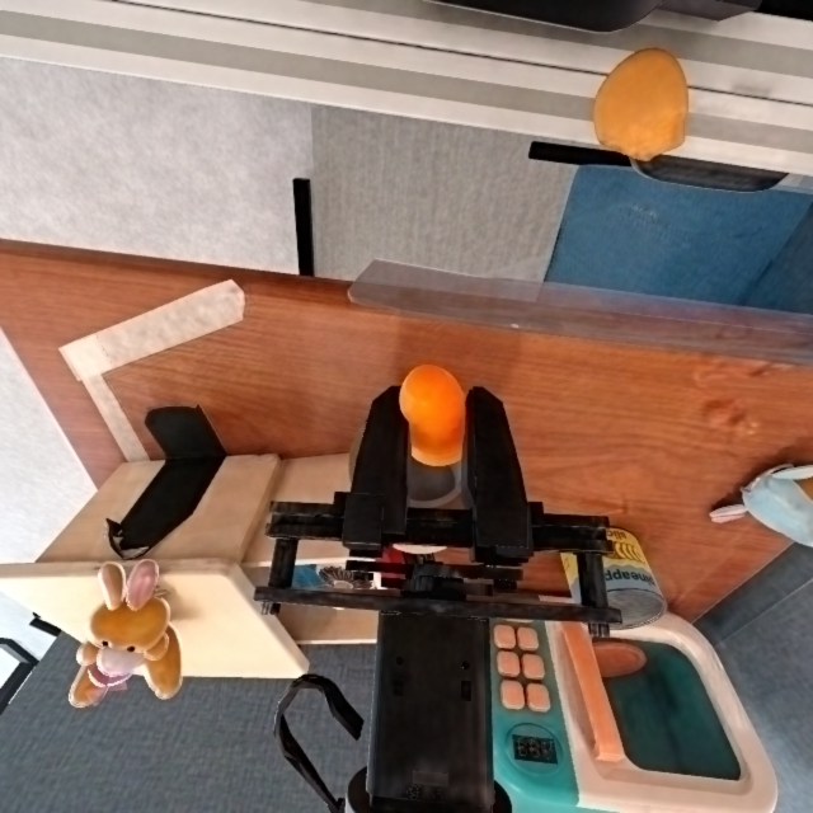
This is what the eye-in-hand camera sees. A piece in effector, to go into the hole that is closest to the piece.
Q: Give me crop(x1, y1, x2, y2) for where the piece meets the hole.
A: crop(310, 300, 600, 590)
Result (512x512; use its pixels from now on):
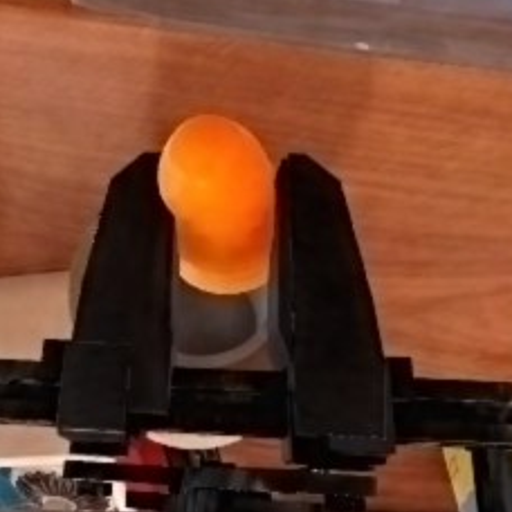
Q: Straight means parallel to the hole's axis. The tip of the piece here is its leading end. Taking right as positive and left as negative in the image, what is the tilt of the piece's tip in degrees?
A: 8°
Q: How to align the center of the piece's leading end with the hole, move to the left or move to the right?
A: Left
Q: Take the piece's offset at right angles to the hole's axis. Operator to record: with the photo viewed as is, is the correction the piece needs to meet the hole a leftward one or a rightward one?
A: Leftward
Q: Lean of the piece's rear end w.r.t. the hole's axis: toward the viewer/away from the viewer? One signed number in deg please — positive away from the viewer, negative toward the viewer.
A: -9
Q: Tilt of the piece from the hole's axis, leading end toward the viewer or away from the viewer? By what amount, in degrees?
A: 9 deg away
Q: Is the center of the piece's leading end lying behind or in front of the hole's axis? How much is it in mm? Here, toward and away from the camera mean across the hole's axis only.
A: 7.9 mm behind
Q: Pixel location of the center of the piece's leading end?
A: (229, 231)
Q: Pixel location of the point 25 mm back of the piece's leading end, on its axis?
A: (219, 199)
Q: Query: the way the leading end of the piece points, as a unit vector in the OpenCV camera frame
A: [0.16, 0.32, 0.93]
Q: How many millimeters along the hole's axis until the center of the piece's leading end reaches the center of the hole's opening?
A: 20.1 mm
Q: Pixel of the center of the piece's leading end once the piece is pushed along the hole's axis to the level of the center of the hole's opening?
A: (223, 261)
